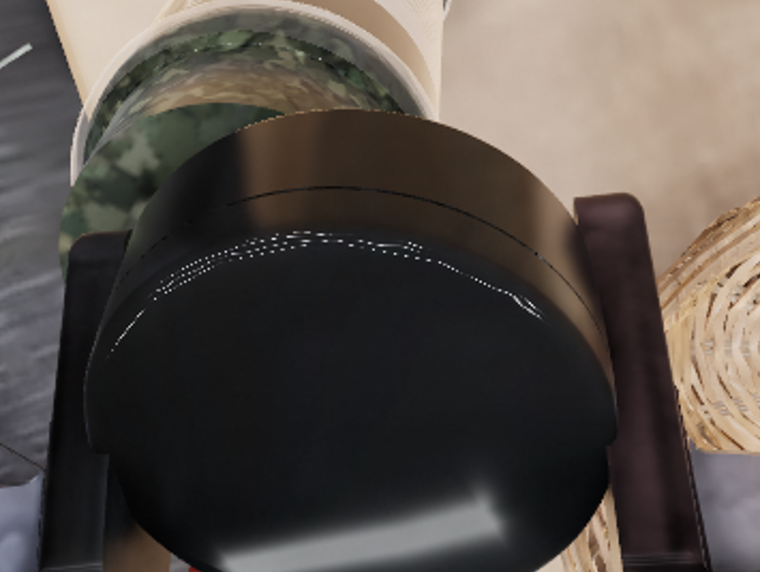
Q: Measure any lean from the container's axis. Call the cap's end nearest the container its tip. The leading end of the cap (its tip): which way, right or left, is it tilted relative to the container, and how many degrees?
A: Left, 2°

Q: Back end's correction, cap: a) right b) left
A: b

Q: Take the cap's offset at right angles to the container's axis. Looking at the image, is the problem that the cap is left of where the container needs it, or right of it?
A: It's right of it.

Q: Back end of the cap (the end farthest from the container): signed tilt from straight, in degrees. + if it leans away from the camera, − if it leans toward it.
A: 7°

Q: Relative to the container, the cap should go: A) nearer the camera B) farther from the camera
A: B

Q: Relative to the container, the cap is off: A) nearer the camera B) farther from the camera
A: A
